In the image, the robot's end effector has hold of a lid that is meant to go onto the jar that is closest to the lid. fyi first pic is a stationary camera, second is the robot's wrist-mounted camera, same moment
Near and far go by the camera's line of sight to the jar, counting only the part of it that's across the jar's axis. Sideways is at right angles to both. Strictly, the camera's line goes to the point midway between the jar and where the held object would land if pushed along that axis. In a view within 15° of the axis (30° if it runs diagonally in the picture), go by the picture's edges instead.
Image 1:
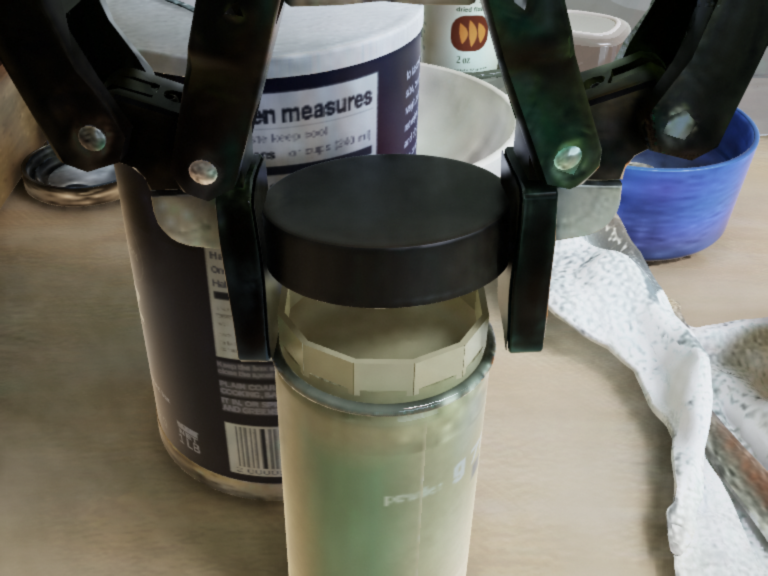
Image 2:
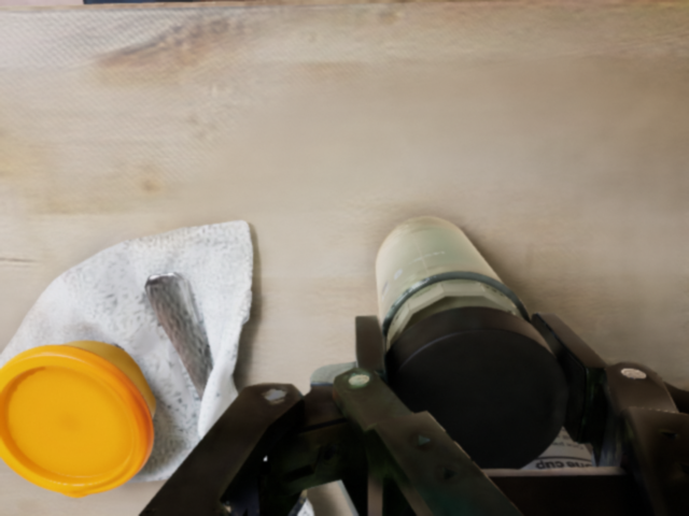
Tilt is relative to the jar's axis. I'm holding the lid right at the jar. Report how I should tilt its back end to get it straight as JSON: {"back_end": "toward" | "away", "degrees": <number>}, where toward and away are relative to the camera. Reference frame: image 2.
{"back_end": "toward", "degrees": 7}
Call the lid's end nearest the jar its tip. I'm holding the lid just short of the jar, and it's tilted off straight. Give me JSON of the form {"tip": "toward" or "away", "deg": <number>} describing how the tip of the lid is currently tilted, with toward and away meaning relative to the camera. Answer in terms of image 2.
{"tip": "toward", "deg": 7}
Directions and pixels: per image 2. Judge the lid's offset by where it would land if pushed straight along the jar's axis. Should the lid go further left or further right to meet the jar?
right
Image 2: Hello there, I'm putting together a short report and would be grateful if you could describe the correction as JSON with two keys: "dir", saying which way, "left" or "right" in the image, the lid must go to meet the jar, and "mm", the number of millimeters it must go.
{"dir": "right", "mm": 1.9}
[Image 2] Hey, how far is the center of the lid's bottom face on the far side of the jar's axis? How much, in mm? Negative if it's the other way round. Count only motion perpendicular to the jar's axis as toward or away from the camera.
2.1
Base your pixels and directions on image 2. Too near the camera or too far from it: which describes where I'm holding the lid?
Too far from it.
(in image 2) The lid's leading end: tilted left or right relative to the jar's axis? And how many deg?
0°
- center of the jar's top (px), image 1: (382, 298)
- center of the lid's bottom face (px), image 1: (388, 249)
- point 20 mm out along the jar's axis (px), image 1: (384, 214)
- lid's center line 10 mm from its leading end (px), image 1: (387, 203)
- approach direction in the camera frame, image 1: [-0.02, 0.83, 0.56]
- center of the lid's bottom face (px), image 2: (464, 384)
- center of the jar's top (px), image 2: (462, 359)
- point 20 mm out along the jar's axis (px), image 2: (476, 394)
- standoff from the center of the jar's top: 10.3 mm
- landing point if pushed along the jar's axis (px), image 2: (458, 367)
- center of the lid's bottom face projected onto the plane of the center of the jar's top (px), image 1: (387, 291)
